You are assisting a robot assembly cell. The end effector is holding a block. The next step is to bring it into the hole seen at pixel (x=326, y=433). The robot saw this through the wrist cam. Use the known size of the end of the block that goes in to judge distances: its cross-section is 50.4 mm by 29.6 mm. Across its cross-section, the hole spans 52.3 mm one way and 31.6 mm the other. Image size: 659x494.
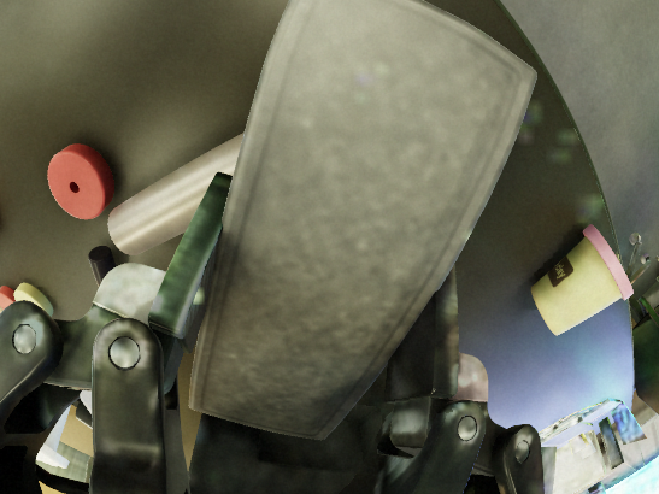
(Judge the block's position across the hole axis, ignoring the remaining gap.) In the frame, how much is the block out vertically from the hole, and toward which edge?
9.7 mm, toward the top edge
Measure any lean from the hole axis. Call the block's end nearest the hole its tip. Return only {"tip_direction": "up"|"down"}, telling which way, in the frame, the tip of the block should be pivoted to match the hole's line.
{"tip_direction": "up"}
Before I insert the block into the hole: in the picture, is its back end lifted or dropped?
Lifted
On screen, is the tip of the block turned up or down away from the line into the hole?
down
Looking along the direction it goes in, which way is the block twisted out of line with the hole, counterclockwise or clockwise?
It's twisted 2° clockwise out of line.
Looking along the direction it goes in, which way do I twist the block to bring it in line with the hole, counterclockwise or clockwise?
Twist it 2° counterclockwise.
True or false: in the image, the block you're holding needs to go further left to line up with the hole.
False
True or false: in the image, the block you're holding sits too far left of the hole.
True
